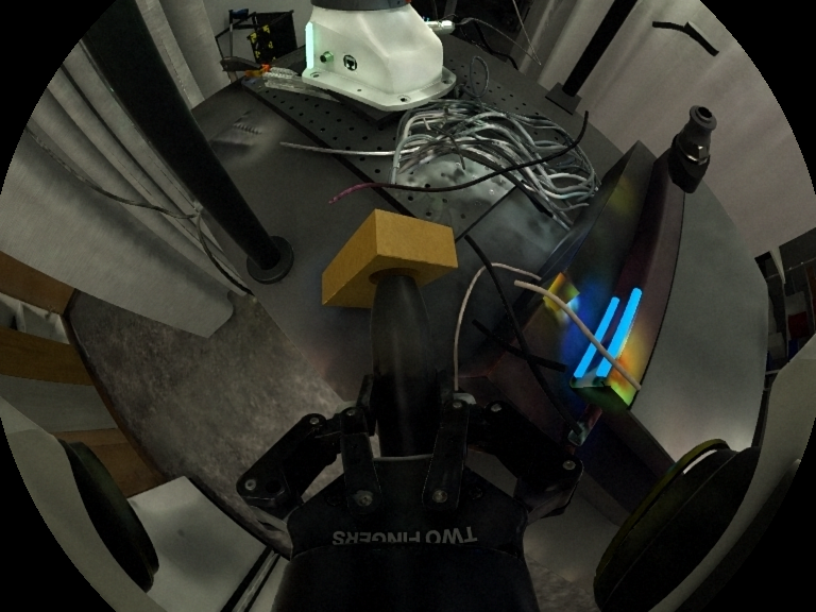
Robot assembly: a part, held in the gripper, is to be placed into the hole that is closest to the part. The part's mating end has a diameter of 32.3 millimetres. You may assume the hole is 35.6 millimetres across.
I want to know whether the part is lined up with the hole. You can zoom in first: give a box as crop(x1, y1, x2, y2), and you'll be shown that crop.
crop(310, 250, 530, 470)
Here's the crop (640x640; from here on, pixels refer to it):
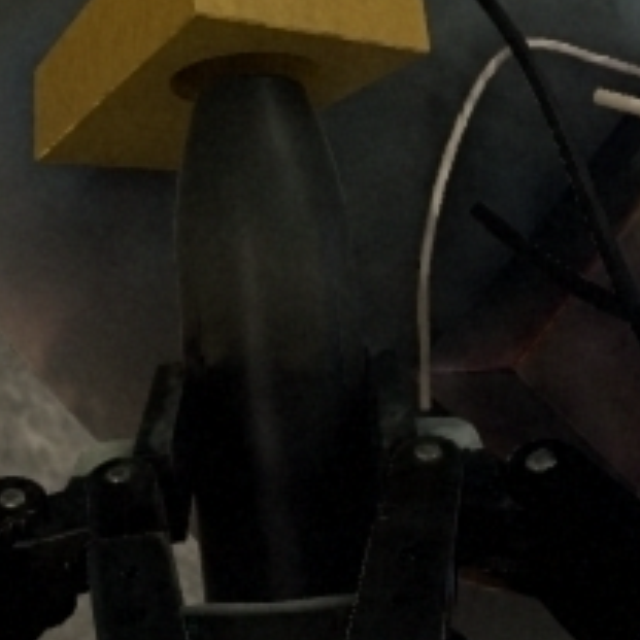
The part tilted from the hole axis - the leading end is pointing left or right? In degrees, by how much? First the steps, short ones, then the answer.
Leading end at [249, 88]
50 mm back along its center line: [269, 310]
If it were straight, that would be at [266, 310]
The difference has a component of 2.9 px right
At about 4.66 px/mm, that's 2.9 / 4.66 = 0.6 mm
Its rear end leans asin(0.6 / 50) = 1° that way, so its leading end points left
Final answer: 1° left
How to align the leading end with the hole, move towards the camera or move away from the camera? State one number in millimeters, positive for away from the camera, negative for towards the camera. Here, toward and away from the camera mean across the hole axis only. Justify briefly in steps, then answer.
Leading end at [249, 88], hole at [247, 81]
Gap along the axis ≈ 0.9 mm
Pushed straight in, it lands at [249, 84]
Its miss has a component of 3.6 px away from the camera
Scale that way ≈ 1.47 px/mm
Offset = 3.6 / 1.47 = 2.4 mm
Final answer: -2.4
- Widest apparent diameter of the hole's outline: 158 px
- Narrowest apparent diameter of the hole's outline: 53 px
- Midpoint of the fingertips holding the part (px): [277, 392]
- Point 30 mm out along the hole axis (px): [256, 212]
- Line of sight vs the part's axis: 72°
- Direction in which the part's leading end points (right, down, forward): [-0.09, -0.97, 0.22]
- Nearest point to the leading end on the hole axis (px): [247, 84]
